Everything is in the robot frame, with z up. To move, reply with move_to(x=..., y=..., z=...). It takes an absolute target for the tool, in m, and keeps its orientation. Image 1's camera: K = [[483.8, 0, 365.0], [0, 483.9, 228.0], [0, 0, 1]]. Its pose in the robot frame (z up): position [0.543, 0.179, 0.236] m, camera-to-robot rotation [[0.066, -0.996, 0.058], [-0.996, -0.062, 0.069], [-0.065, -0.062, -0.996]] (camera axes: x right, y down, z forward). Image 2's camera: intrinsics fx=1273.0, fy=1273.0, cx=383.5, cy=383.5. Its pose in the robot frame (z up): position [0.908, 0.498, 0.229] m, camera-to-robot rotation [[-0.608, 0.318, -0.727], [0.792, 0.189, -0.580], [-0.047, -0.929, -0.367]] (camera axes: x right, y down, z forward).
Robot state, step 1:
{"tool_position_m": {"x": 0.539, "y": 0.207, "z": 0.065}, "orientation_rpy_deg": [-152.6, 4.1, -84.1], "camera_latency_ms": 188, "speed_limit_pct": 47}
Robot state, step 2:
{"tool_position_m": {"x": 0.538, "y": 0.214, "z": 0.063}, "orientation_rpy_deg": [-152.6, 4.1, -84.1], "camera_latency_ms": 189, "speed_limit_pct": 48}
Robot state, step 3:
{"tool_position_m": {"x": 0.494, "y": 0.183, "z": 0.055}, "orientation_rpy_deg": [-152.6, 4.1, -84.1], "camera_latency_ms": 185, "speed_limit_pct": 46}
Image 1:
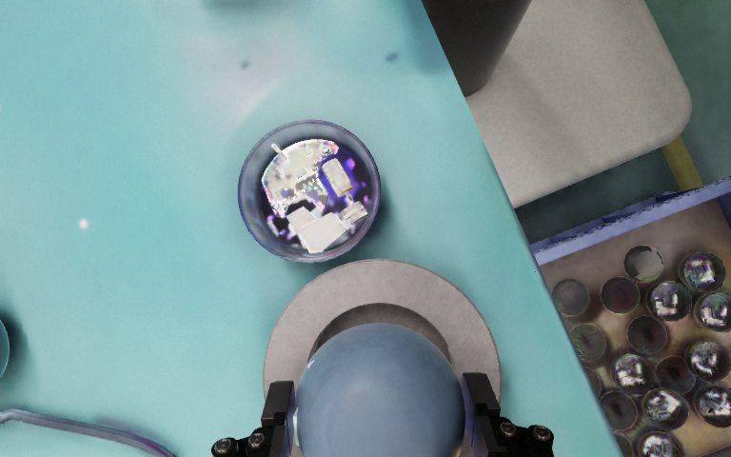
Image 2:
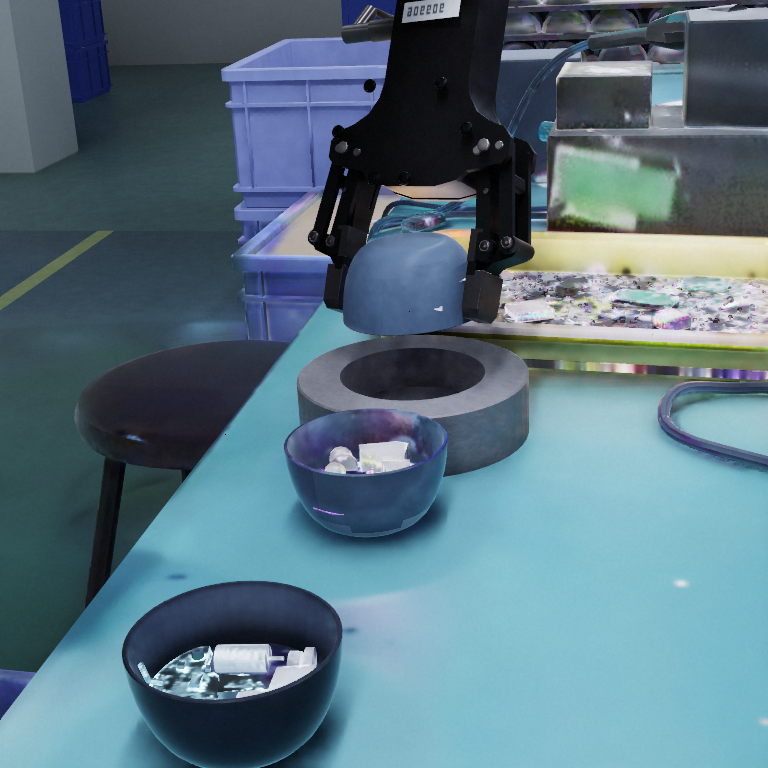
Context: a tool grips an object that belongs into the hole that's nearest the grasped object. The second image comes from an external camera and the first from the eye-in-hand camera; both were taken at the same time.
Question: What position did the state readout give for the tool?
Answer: {"x": 0.494, "y": 0.183, "z": 0.055}
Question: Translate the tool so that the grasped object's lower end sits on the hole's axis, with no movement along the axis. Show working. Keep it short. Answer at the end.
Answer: Now at {"x": 0.494, "y": 0.183, "z": 0.055}
Move by {"x": 0.004, "y": 0.001, "z": 0.000}
x: 0.494 + 0.004 = 0.498
y: 0.183 + 0.001 = 0.184
z: 0.055 + 0.000 = 0.055
Answer: move_to(x=0.498, y=0.184, z=0.055)
